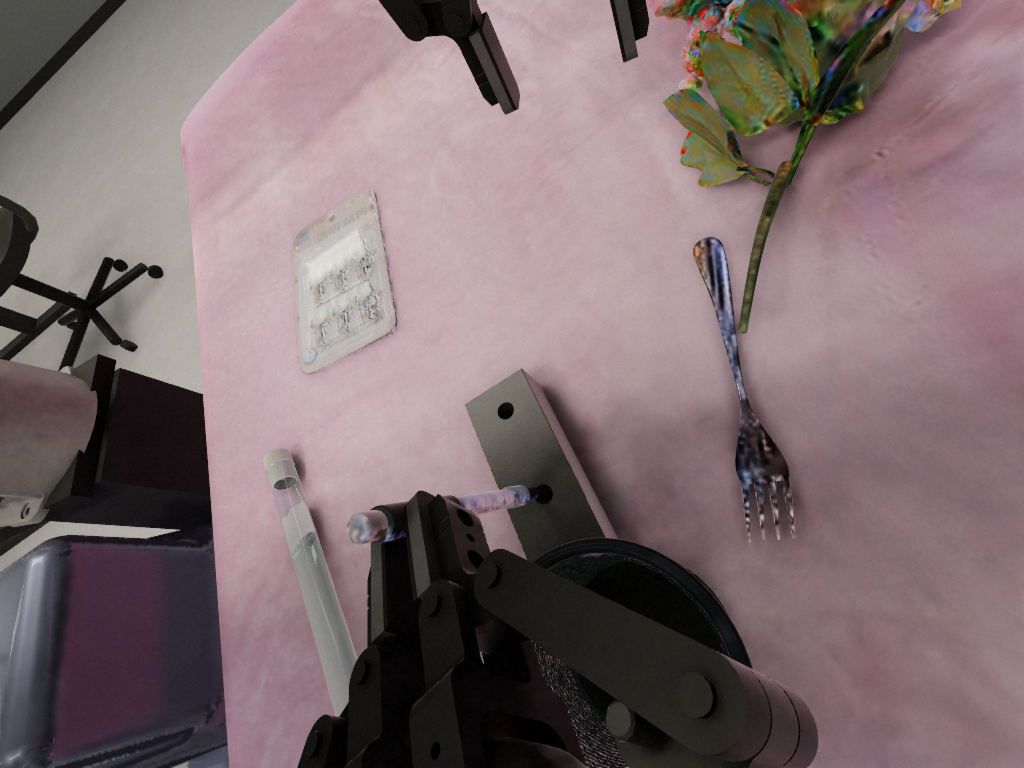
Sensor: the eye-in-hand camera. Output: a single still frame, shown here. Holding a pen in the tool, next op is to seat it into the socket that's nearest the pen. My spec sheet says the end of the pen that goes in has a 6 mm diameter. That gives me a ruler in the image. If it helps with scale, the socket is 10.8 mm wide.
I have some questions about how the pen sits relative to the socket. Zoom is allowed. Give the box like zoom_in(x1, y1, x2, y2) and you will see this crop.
zoom_in(490, 450, 590, 550)
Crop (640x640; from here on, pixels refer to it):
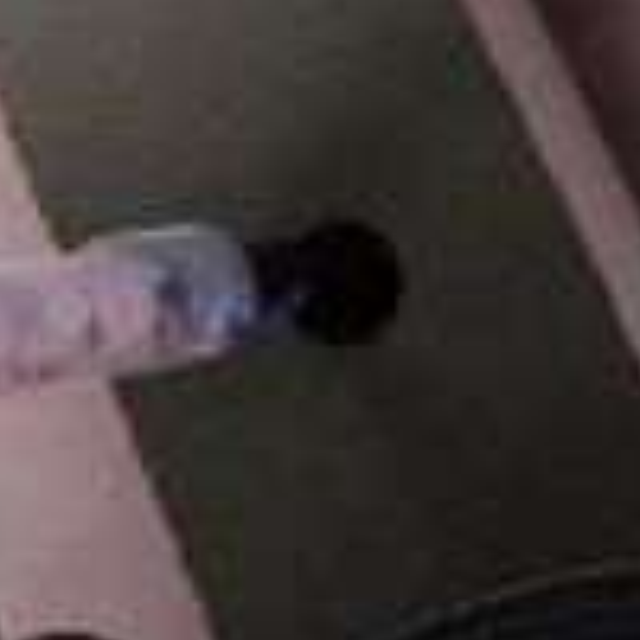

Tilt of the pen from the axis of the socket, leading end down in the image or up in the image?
Up

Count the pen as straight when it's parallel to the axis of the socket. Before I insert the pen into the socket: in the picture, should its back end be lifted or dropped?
Lifted

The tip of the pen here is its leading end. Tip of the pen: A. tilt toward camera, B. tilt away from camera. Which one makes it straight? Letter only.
A

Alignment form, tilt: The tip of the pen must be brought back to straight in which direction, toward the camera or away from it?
The tip must be brought back 5.6° toward the camera.

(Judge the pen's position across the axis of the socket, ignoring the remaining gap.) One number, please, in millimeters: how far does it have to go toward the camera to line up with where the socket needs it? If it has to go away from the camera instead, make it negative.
+4.6 mm

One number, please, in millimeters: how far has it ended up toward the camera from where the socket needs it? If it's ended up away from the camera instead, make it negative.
-4.6 mm
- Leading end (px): (283, 272)
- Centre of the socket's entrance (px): (341, 283)
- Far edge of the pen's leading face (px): (251, 261)
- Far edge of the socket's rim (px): (285, 263)
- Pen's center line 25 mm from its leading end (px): (172, 295)
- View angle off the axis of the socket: 22.4°
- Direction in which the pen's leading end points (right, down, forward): [0.39, 0.14, 0.91]
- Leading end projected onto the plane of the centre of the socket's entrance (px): (291, 275)
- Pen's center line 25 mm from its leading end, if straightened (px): (162, 229)
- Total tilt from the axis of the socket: 11.6°
